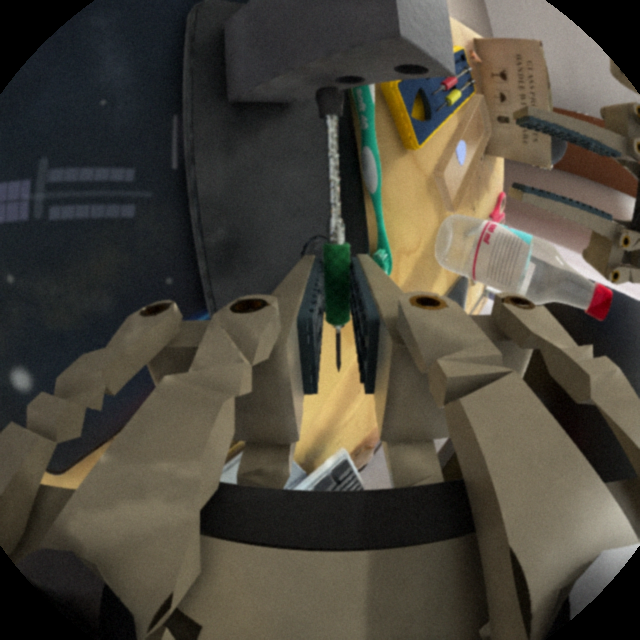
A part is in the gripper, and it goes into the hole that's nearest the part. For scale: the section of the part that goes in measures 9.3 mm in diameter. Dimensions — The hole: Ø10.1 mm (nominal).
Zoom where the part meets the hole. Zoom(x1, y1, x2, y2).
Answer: zoom(260, 20, 410, 170)
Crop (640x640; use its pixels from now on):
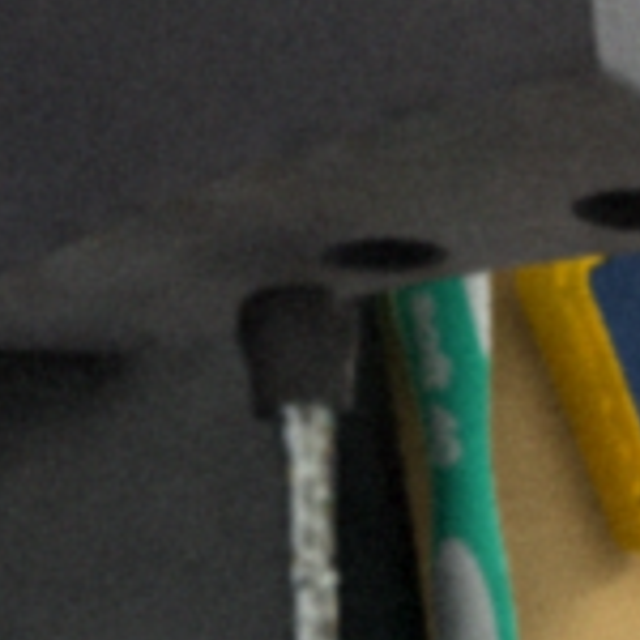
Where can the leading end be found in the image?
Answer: [294, 300]
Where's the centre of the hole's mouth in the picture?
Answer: [384, 255]
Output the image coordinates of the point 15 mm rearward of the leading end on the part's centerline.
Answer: [304, 470]
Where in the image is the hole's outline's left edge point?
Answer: [318, 257]
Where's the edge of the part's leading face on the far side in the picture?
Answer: [298, 318]
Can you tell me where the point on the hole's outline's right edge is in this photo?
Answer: [449, 256]
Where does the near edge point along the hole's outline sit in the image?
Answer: [385, 238]
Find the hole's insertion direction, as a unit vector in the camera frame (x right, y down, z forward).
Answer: [-0.05, -0.83, -0.56]
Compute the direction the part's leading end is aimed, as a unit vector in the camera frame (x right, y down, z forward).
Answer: [-0.05, -0.89, -0.46]
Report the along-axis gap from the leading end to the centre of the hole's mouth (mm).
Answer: 5 mm
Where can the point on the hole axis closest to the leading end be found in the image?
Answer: [387, 305]
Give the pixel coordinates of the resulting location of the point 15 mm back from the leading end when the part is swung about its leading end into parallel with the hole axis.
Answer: [304, 474]
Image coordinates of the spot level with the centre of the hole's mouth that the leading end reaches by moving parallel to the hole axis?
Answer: [291, 249]
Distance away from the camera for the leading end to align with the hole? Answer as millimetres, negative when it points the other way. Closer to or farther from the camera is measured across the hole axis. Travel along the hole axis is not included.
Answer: 3
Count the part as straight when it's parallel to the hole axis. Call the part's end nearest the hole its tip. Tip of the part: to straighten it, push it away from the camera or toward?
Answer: Toward
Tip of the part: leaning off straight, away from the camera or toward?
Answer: Away
